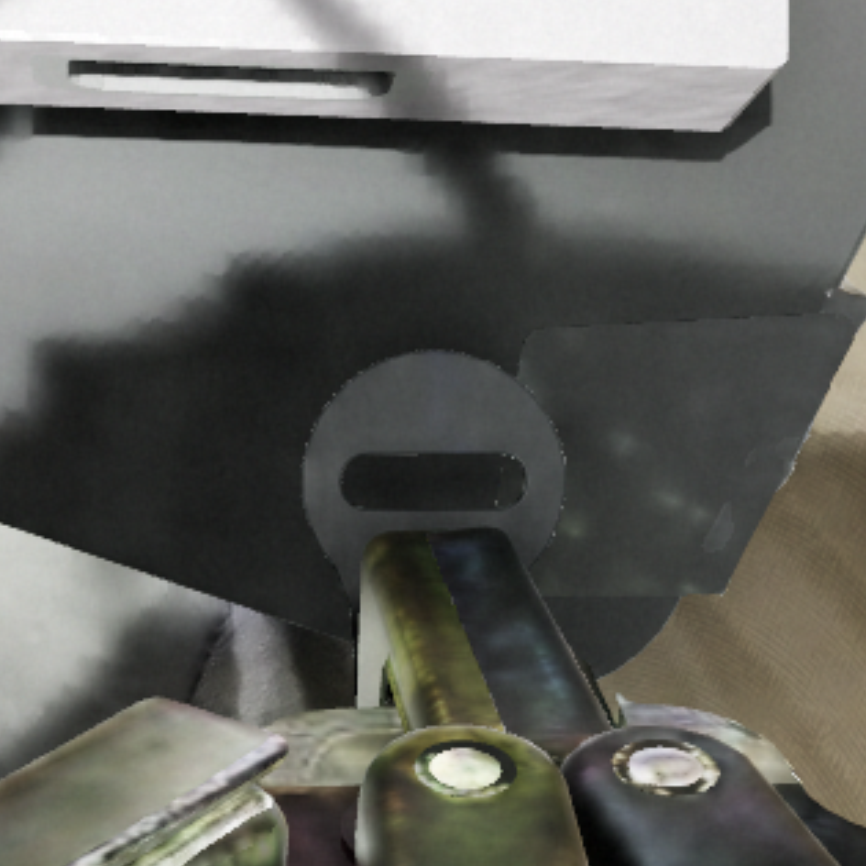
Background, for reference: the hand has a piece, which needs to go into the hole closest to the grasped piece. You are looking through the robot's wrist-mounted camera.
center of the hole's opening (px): (228, 80)
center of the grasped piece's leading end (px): (432, 349)
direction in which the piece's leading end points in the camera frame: [0.00, -1.00, 0.00]
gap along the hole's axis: 20.8 mm
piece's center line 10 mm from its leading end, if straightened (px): (429, 471)
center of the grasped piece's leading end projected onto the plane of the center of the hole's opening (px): (438, 102)
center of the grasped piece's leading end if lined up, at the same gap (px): (219, 331)
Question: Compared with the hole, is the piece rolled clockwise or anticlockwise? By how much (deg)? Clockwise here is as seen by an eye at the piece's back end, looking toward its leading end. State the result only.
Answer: 5° anticlockwise
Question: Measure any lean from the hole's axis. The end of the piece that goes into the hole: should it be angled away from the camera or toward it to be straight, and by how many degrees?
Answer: Away from the camera, 8°
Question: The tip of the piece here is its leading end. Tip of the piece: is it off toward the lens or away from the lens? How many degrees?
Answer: Toward the lens, 8°
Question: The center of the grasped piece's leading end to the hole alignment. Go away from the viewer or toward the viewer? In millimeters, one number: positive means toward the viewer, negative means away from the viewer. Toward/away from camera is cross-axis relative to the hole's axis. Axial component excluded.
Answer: 4.8
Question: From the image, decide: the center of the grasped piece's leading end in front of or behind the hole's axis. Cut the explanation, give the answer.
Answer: behind
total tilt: 8°
